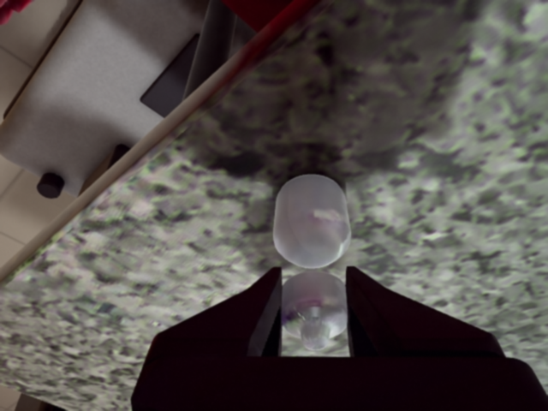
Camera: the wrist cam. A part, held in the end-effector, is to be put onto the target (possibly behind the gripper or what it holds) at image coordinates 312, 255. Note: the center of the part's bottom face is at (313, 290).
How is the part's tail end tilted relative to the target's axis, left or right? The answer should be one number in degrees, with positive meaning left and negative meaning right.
-0.1
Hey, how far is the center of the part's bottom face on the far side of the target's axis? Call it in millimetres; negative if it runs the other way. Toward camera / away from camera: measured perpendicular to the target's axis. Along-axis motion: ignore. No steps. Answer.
-1.7
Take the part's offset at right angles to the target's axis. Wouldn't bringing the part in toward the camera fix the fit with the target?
No
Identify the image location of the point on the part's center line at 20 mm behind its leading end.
(315, 342)
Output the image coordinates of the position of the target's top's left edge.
(289, 256)
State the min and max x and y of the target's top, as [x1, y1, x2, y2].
[289, 240, 335, 269]
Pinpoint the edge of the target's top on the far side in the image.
(313, 270)
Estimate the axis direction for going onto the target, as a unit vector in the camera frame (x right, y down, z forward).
[0.03, -0.70, 0.71]
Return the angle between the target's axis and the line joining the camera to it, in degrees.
50.0 degrees
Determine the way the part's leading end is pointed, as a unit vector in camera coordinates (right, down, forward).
[0.03, -0.69, 0.72]
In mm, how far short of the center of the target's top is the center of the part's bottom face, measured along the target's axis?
17.2 mm
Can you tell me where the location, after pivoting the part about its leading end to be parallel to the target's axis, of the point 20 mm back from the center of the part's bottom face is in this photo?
(315, 342)
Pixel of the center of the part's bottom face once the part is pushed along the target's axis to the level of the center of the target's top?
(312, 252)
